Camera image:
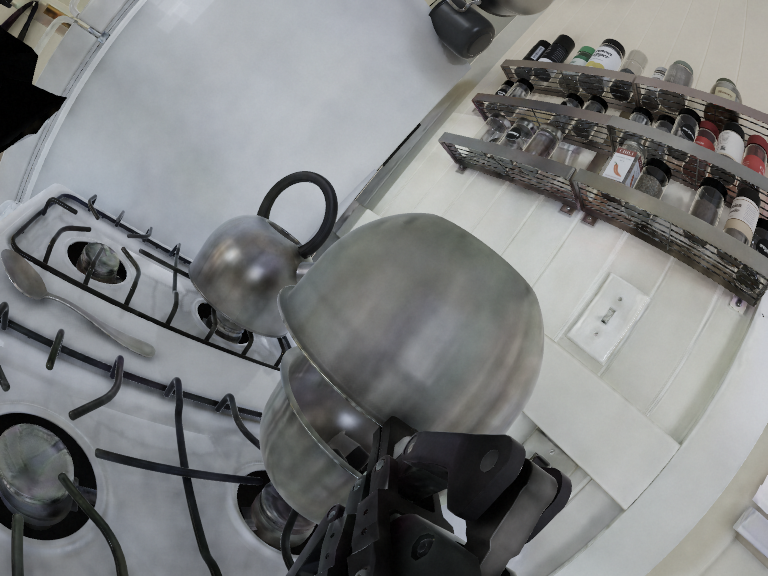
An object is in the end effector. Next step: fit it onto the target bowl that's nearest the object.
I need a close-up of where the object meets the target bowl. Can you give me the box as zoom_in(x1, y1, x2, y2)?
zoom_in(150, 100, 610, 560)
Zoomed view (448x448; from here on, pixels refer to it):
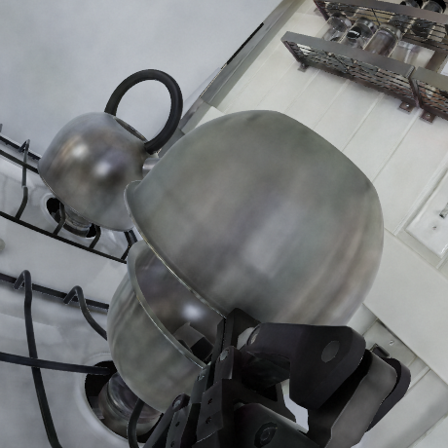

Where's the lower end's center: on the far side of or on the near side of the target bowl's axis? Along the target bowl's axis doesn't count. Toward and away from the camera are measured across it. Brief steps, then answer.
Lower end at (235, 262), target bowl at (221, 309)
Gap along the axis ≈ 35.8 mm
Pushed straight on, it lands at (209, 293)
Its miss has a component of 4.5 px to the far side
Scale that way ≈ 0.44 px/mm
Offset = 4.5 / 0.44 = 10.2 mm
Answer: Far side

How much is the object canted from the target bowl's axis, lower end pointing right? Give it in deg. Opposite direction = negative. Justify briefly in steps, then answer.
Lower end at (235, 262)
50 mm back along its center line: (274, 216)
If it were straight, that would be at (274, 216)
The difference has a component of 0.5 px left
At about 1.23 px/mm, that's 0.5 / 1.23 = 0.4 mm
Its tail end leans asin(0.4 / 50) = 0° that way
Answer: 0

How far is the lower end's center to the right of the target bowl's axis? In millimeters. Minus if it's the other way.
-16.4
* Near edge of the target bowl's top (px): (185, 354)
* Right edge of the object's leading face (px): (333, 340)
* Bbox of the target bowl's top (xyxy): [127, 238, 301, 395]
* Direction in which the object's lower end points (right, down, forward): [-0.61, 0.79, 0.08]
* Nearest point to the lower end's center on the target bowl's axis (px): (249, 278)
